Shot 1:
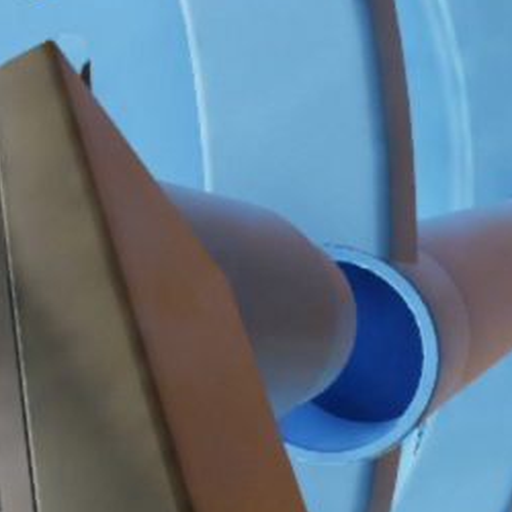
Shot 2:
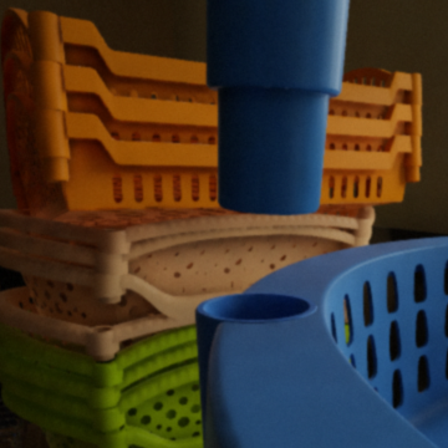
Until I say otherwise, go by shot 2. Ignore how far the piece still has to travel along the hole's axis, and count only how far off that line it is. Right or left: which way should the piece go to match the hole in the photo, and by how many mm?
Left, 2.3 mm

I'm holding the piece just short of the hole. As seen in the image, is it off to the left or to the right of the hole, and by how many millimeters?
To the right, 2.3 mm

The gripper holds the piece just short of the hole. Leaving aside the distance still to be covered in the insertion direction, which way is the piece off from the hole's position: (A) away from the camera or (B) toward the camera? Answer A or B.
B

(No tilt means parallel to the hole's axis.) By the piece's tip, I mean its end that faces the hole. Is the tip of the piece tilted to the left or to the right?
The tip is tilted to the left.

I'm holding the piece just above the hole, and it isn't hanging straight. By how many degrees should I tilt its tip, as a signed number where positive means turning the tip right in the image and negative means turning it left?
3.0°

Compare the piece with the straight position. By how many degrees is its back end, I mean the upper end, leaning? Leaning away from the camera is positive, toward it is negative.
-5.1°

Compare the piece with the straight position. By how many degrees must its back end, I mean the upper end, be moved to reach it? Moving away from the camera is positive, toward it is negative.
+5.1°
